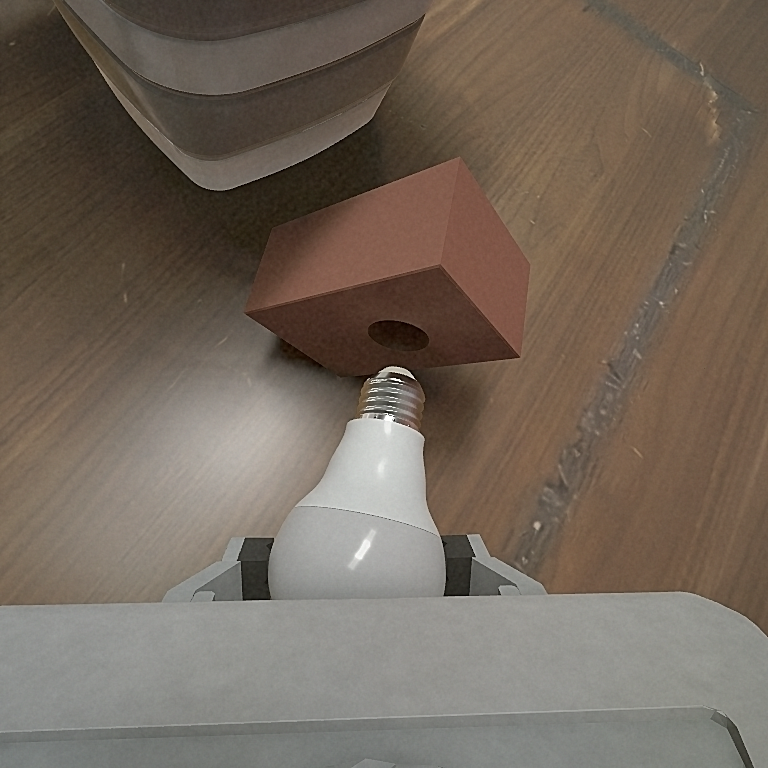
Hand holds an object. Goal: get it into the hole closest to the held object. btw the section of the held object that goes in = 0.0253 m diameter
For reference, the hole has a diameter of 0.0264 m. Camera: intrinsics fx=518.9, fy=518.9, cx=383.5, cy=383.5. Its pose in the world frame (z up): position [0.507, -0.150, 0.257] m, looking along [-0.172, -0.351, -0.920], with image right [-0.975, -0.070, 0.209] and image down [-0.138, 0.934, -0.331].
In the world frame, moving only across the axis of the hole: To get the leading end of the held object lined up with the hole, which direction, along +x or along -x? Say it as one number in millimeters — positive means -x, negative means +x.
-1.9
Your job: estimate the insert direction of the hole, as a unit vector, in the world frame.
[-0.13, -0.99, 0.00]
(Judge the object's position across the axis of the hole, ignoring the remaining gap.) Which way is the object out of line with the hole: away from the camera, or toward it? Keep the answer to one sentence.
It is out of line toward the camera.
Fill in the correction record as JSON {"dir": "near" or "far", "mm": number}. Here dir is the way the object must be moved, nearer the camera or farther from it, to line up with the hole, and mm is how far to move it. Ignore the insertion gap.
{"dir": "far", "mm": 5.5}
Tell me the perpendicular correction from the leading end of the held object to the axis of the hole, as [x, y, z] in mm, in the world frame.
[1.9, -0.2, -5.9]
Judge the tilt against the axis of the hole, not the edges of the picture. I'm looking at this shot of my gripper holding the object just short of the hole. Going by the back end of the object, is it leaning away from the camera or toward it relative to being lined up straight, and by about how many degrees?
Toward the camera, 2°
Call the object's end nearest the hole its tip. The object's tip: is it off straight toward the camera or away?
Away, by 2°.
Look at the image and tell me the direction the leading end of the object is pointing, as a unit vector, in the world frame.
[-0.13, -0.99, -0.03]
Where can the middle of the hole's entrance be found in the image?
(398, 336)
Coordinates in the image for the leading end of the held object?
(398, 368)
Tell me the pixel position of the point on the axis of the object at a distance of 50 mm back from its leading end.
(373, 491)
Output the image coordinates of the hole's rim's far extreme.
(395, 349)
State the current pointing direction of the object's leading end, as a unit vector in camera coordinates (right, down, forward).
[0.19, -0.90, 0.40]
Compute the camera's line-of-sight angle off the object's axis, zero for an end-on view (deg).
65°
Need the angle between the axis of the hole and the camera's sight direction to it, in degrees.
63°
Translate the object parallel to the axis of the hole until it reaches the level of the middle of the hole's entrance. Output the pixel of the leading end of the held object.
(406, 331)
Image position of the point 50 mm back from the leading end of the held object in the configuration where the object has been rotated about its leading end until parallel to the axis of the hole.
(373, 492)
